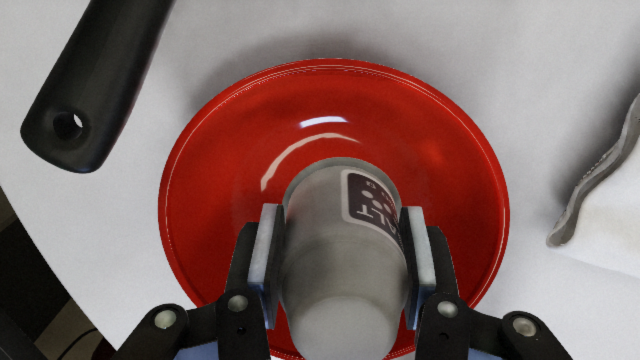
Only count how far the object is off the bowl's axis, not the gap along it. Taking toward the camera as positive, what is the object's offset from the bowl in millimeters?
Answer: 26.2 mm
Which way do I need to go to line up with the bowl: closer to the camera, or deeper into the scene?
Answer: Deeper into the scene.
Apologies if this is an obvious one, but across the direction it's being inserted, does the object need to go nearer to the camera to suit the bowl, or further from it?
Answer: further
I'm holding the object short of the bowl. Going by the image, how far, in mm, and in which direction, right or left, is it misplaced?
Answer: 4.1 mm, right
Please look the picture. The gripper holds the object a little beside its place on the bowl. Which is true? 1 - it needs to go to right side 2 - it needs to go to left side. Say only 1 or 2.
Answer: 2
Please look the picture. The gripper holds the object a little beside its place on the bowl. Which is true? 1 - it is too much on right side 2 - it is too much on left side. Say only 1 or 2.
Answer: 1
